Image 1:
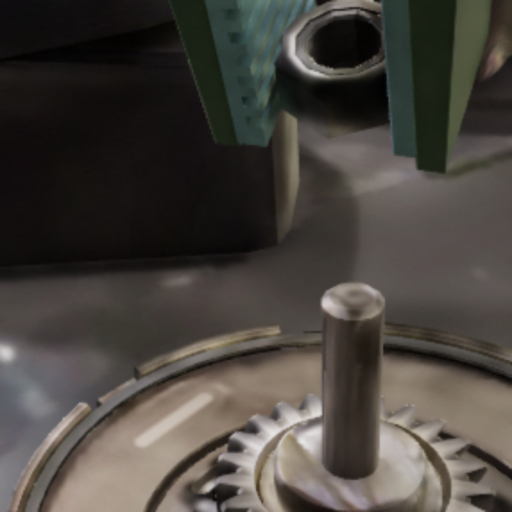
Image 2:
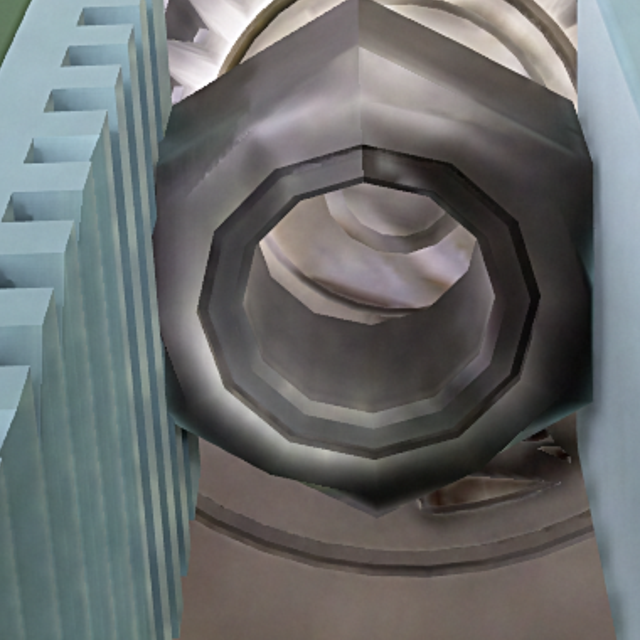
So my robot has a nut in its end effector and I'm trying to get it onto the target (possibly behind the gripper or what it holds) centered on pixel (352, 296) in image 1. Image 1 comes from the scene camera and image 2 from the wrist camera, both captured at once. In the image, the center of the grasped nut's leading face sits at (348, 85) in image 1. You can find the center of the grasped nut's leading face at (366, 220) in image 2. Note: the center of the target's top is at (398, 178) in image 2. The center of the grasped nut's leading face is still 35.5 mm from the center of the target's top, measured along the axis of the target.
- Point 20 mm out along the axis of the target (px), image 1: (355, 183)
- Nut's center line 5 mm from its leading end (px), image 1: (345, 59)
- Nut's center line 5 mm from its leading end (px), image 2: (367, 269)
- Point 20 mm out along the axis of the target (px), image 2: (396, 198)
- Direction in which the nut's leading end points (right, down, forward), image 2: [0.05, -0.32, 0.95]
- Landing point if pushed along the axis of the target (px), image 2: (378, 179)
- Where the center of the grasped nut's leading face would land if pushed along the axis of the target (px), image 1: (345, 294)
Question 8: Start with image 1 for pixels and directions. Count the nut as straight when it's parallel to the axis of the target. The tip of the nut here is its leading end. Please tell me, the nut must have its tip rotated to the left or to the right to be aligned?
To the left.
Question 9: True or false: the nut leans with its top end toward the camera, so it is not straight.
True
